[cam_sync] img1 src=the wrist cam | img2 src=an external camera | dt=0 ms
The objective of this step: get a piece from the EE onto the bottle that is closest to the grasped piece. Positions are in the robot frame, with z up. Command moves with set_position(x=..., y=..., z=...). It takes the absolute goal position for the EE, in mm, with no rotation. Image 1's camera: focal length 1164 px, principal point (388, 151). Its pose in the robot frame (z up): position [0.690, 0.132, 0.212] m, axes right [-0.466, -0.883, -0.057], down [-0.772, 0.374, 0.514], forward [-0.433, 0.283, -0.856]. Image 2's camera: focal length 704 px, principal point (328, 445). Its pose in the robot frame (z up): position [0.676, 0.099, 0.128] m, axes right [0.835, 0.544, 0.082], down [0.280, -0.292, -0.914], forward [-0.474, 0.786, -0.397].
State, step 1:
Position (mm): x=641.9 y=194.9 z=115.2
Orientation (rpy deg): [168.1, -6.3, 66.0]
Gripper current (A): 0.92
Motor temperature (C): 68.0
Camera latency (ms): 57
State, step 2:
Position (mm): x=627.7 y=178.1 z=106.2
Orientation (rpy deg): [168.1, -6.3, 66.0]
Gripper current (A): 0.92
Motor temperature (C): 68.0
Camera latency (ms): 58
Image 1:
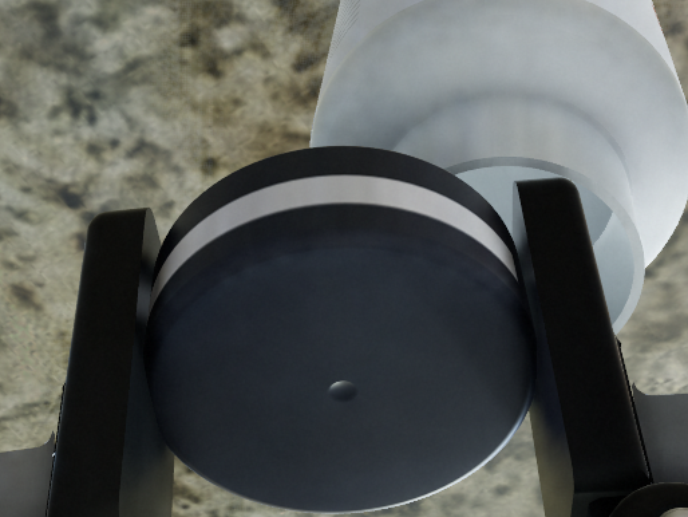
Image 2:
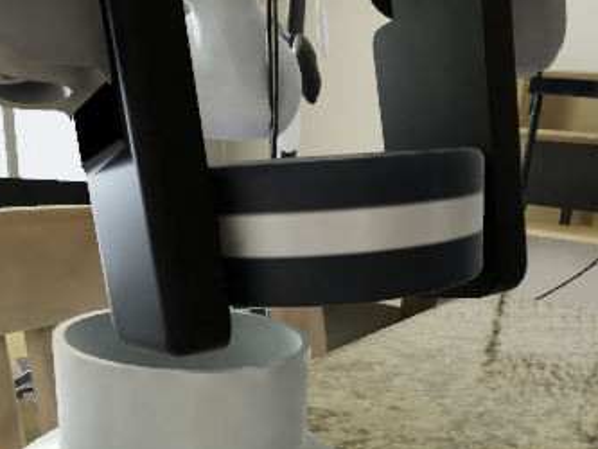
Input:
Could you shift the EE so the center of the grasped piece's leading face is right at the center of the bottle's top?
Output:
set_position(x=617.0, y=163.0, z=98.7)
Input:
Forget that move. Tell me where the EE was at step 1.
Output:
x=641.9 y=194.9 z=115.2
